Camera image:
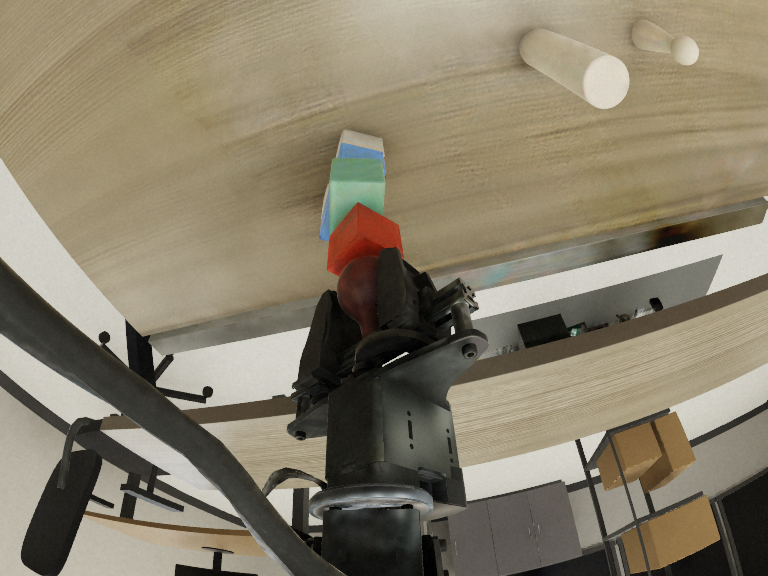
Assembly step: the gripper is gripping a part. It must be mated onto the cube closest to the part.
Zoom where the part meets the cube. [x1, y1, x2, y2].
[320, 190, 460, 330]
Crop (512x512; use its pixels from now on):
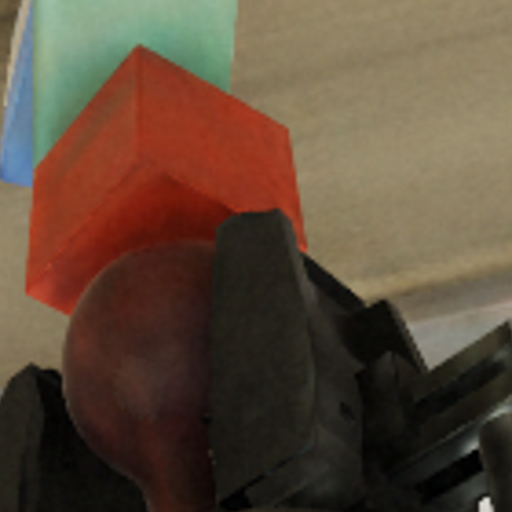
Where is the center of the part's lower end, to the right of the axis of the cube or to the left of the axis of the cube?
right
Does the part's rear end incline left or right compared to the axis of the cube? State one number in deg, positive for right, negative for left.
-0.4
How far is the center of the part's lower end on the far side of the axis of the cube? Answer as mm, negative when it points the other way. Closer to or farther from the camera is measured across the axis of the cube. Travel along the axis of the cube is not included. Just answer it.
3.1
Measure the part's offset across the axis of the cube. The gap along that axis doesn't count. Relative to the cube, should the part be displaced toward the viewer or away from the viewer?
Toward the viewer
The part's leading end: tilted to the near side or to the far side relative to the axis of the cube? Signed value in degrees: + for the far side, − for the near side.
-0.4
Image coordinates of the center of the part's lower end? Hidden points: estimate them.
(183, 317)
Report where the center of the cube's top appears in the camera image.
(162, 274)
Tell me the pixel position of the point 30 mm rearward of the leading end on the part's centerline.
(189, 487)
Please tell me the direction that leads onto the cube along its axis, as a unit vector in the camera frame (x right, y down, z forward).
[-0.06, -0.70, 0.71]
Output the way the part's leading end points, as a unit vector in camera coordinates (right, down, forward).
[-0.05, -0.70, 0.71]
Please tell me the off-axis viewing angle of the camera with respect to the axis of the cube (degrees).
40.9°
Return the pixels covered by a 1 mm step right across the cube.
7.3
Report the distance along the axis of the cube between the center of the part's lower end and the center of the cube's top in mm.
5.5 mm
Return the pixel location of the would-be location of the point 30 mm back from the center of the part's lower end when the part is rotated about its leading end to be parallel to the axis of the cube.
(191, 486)
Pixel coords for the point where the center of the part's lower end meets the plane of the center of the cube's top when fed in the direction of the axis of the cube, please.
(181, 291)
